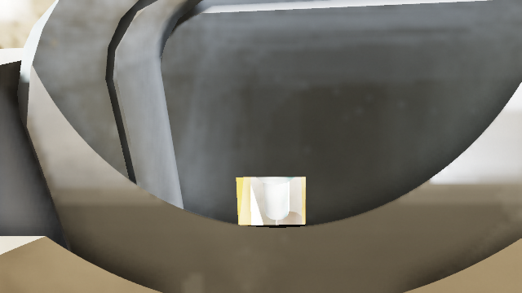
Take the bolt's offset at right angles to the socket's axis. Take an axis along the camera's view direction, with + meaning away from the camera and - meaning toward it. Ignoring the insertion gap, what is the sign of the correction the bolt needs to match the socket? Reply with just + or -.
-
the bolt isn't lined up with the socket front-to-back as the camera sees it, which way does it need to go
forward, toward the camera
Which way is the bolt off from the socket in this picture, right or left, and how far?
Left, 6 mm
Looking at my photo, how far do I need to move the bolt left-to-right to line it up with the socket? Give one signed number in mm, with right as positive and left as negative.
+6 mm
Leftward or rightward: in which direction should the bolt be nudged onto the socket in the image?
Rightward
